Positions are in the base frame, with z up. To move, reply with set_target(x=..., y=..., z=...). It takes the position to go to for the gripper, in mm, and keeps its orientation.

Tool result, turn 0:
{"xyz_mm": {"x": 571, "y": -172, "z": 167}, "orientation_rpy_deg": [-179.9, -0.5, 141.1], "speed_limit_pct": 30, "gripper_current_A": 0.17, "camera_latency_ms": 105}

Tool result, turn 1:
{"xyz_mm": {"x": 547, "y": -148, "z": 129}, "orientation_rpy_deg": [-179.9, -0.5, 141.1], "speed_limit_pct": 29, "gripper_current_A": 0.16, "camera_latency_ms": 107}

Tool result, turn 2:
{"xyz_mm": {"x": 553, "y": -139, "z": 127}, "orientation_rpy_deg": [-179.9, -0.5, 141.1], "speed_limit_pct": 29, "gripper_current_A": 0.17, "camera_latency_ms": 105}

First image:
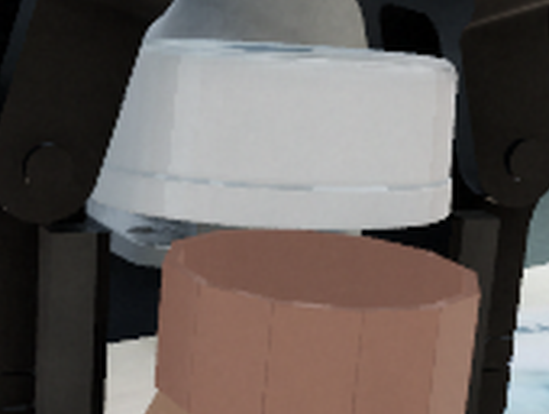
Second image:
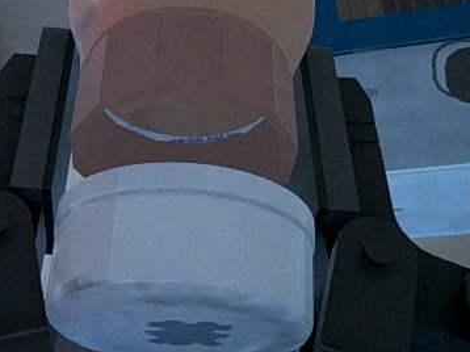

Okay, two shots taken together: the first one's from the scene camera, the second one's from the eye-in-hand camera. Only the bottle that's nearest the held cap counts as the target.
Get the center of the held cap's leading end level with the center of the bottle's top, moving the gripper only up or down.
set_target(x=553, y=-139, z=123)
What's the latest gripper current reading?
0.17 A
